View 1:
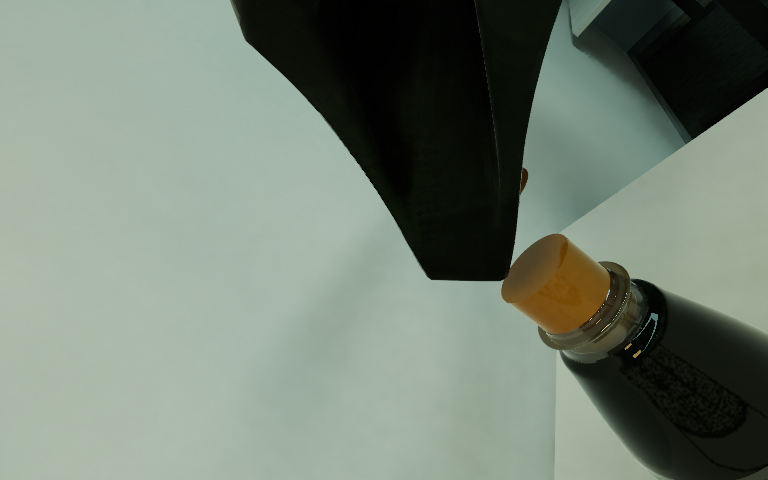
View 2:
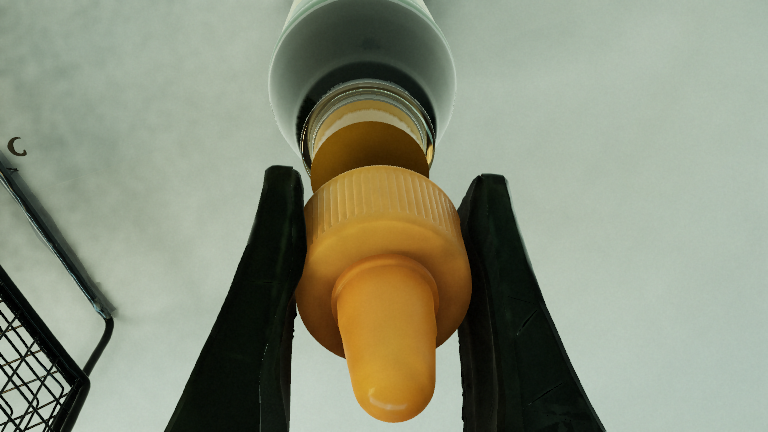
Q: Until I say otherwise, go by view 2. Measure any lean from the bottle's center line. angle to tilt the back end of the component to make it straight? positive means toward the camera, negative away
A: +2°
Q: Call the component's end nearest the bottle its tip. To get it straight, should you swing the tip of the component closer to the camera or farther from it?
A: farther
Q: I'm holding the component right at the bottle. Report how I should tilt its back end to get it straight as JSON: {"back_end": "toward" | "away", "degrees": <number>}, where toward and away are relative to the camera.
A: {"back_end": "toward", "degrees": 2}
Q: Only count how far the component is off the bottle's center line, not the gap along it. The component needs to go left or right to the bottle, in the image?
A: Left
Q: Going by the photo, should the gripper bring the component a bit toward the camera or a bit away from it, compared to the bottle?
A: A bit toward the camera, 4 mm.
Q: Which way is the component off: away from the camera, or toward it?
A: away
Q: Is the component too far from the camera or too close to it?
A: Too far from the camera, by 4 mm.
